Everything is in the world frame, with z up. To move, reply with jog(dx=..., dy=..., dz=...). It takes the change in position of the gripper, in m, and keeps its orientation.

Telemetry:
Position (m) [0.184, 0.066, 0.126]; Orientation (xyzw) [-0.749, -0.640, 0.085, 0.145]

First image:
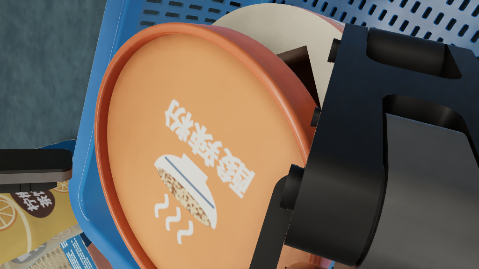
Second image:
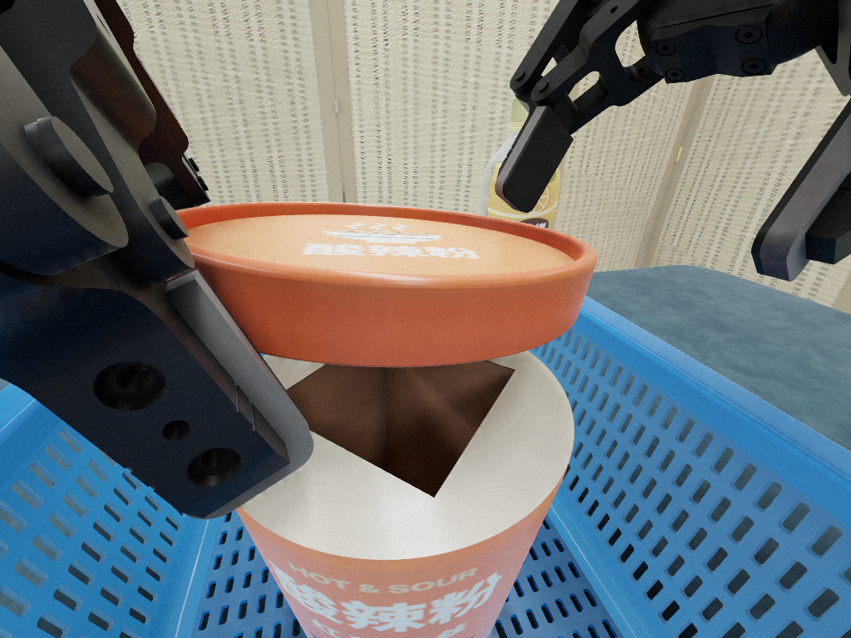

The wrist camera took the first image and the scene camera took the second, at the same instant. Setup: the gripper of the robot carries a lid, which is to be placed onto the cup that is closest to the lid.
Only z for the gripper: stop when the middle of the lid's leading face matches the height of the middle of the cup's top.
jog(dx=0.000, dy=0.000, dz=-0.034)
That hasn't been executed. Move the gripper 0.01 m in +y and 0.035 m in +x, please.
jog(dx=0.035, dy=0.010, dz=0.000)
